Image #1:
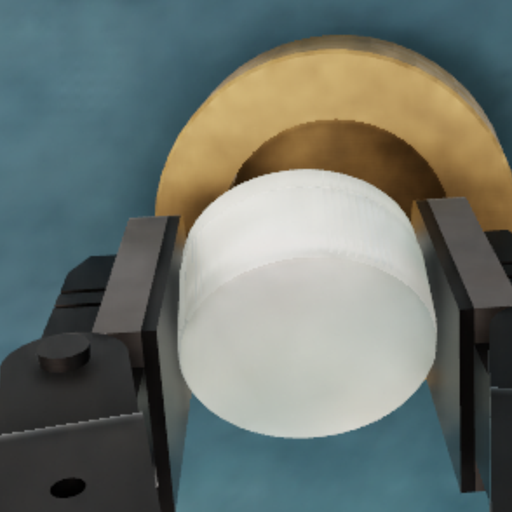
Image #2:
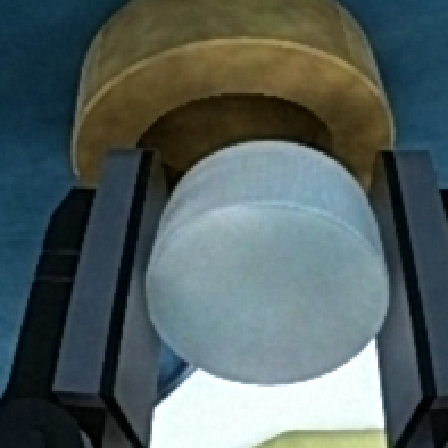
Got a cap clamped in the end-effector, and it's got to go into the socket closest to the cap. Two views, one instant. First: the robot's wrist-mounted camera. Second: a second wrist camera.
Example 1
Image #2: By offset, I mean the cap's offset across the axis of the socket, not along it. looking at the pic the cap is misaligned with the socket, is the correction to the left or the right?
to the left
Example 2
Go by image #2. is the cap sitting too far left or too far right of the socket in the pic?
too far right
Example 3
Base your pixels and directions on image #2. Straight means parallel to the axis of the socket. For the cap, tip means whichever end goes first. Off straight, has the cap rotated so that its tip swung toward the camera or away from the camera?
Away from the camera
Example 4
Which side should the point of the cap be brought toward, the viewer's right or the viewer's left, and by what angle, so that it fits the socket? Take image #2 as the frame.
The viewer's left, 5°
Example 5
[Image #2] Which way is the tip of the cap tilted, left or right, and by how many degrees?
Right, 5 degrees
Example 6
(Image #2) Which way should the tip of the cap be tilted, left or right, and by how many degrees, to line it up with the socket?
Left, 5 degrees
